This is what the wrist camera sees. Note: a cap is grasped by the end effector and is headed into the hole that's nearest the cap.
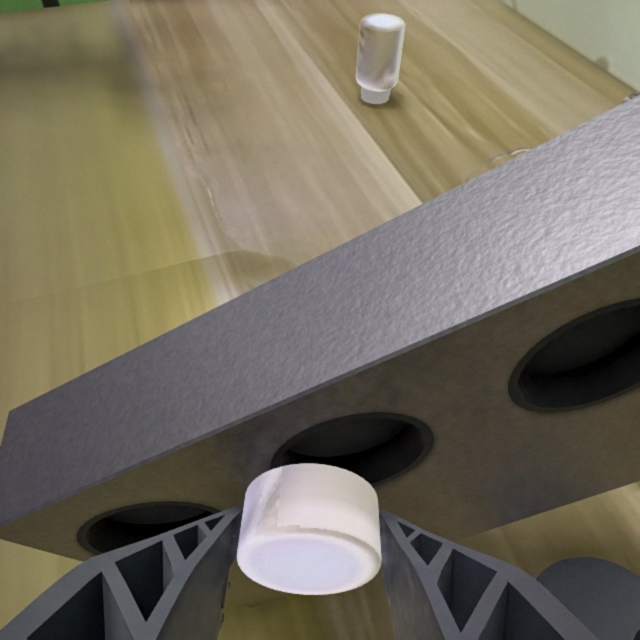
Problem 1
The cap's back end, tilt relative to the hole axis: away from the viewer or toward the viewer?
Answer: toward
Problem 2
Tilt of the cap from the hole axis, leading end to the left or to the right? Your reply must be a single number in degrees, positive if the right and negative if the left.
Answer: 10
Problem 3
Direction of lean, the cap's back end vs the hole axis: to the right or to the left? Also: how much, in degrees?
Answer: left, 10 deg
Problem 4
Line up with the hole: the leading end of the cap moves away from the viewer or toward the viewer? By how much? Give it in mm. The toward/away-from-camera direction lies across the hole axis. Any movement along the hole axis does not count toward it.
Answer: toward, 5 mm
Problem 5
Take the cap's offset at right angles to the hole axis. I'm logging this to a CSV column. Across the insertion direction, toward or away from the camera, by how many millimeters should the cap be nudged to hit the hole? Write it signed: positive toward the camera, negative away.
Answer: 5
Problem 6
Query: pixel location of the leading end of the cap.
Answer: [311, 499]
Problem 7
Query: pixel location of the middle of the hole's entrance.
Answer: [352, 457]
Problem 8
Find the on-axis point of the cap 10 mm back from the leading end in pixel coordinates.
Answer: [309, 545]
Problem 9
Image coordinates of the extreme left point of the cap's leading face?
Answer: [246, 501]
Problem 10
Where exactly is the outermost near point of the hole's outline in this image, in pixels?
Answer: [348, 420]
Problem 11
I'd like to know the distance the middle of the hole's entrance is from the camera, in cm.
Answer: 11.7 cm
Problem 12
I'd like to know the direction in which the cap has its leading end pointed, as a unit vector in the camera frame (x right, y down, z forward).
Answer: [0.03, -0.66, 0.75]
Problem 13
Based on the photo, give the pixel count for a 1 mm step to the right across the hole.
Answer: 4.8
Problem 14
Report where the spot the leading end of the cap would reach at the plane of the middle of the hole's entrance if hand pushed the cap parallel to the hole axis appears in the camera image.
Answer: [308, 476]
